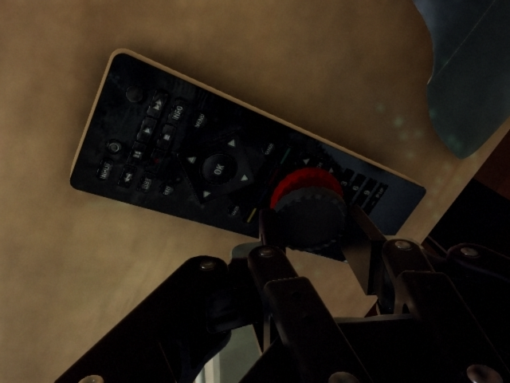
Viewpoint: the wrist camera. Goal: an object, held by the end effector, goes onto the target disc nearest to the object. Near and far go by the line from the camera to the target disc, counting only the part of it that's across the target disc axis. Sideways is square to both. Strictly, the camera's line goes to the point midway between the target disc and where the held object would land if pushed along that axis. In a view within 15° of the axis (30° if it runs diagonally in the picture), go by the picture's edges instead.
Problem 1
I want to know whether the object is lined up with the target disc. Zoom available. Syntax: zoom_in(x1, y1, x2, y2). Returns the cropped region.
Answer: zoom_in(210, 140, 380, 310)
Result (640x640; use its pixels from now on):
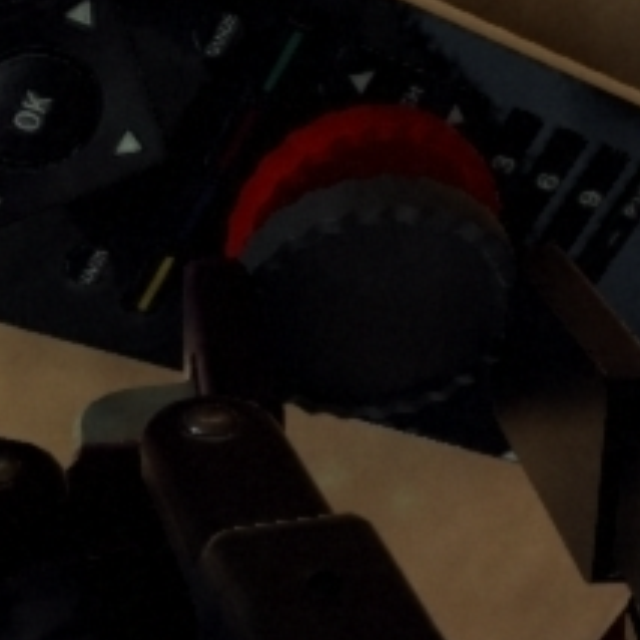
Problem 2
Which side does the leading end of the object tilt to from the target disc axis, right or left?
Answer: Right
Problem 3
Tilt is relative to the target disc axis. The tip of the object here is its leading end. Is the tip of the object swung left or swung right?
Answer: It's swung right.
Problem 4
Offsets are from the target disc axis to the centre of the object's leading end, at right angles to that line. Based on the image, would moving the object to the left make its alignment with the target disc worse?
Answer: Yes
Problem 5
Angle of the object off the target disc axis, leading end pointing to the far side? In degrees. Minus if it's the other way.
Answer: 0
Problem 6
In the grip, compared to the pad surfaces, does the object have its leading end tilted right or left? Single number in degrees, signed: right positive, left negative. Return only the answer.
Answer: 0
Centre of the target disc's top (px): (374, 248)
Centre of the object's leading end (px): (369, 283)
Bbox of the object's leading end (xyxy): [226, 171, 512, 382]
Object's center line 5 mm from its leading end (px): (376, 313)
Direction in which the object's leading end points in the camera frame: [-0.06, -0.63, 0.77]
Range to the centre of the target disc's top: 17.5 cm
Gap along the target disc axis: 5.6 mm
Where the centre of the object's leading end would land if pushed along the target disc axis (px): (350, 257)
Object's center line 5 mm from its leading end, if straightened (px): (386, 307)
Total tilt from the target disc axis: 16 deg
